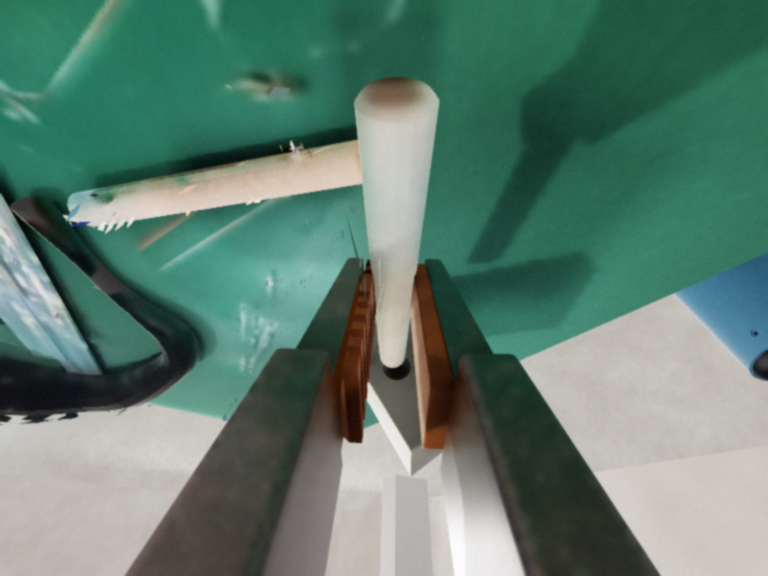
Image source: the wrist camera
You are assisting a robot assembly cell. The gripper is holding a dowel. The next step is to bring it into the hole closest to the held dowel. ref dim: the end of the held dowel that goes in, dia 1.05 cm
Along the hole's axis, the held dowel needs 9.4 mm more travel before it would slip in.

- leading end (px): (392, 356)
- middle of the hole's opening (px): (396, 367)
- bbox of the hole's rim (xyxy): [384, 356, 409, 379]
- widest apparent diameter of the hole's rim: 25 px
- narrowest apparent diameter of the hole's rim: 23 px
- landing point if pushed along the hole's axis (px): (393, 366)
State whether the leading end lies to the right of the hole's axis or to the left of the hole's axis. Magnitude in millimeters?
left, 2 mm
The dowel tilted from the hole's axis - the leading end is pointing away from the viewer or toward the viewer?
away
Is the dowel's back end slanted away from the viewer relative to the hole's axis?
no
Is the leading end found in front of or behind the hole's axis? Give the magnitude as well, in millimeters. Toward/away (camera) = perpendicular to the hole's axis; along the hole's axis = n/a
0 mm
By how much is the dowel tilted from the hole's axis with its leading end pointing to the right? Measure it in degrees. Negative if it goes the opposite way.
-2
